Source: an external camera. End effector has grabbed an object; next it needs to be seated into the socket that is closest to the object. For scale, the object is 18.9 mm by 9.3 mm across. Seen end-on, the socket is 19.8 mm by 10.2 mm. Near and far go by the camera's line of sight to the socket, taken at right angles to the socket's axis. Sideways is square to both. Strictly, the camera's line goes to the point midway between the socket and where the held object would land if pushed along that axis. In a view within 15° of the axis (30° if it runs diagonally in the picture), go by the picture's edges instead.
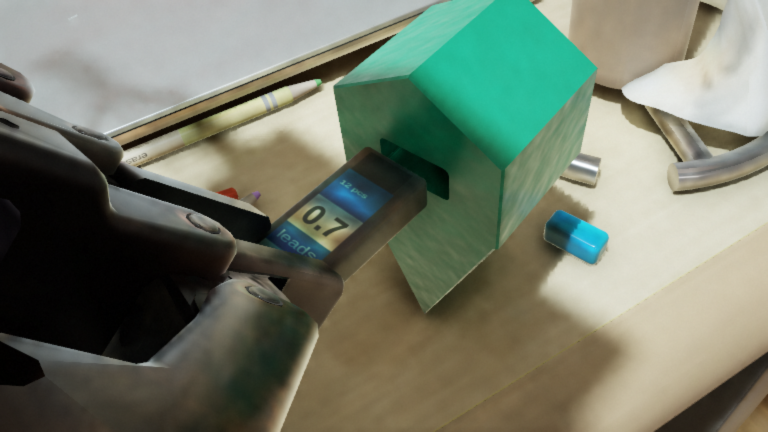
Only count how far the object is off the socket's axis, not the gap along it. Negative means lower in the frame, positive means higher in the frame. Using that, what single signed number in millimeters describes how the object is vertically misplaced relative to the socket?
+2 mm

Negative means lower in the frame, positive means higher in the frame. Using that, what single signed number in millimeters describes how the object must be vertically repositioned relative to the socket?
-2 mm

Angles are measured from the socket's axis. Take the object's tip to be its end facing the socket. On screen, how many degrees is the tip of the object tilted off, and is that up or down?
2.6°, down

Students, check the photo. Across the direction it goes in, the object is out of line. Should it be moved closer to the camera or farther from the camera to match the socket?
Closer

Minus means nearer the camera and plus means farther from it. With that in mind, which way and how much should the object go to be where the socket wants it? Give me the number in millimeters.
-2 mm

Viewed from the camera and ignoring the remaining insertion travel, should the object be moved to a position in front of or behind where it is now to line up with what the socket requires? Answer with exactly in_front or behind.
in_front
